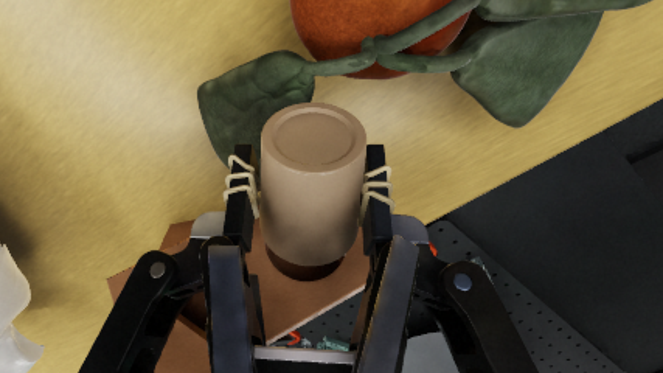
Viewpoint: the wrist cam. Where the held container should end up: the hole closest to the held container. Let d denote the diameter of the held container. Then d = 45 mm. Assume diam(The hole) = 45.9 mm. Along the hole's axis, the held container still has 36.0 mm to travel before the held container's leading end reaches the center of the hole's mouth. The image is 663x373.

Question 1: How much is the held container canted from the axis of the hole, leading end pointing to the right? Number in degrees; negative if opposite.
2.5

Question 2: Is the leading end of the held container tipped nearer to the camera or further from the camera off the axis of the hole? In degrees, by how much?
14.2° nearer

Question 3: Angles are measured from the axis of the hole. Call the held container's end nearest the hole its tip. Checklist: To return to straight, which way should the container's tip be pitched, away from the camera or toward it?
The tip should be pitched 14.2° away from the camera.

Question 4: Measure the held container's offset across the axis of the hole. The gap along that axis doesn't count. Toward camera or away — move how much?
2 mm away from the camera.

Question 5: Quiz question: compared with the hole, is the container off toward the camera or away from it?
Toward it
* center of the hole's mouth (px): [305, 239]
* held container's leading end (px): [308, 221]
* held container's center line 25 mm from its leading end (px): [310, 186]
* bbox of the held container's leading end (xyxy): [259, 183, 358, 266]
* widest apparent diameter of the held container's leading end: 98 px
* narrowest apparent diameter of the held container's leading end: 82 px
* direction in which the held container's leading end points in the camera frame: [0.03, 0.64, 0.76]
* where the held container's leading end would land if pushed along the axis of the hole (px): [305, 242]
